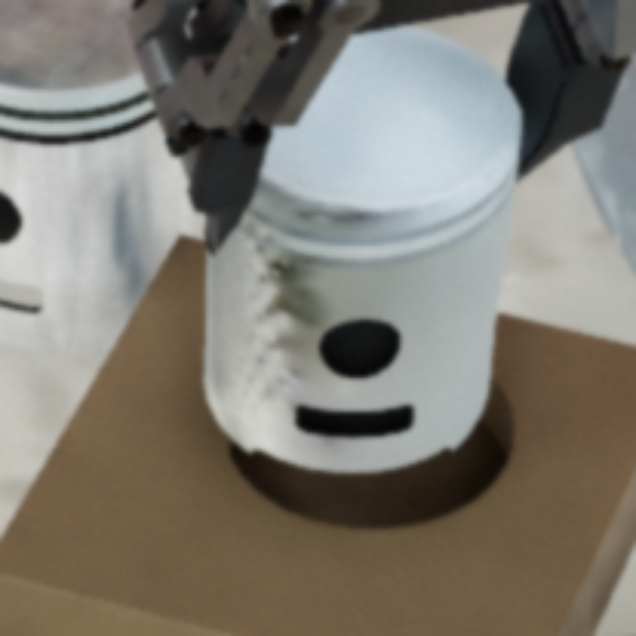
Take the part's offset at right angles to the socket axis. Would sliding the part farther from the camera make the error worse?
Yes

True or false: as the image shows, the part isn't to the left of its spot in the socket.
False

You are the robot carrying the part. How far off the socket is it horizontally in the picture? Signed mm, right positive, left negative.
-4.9 mm
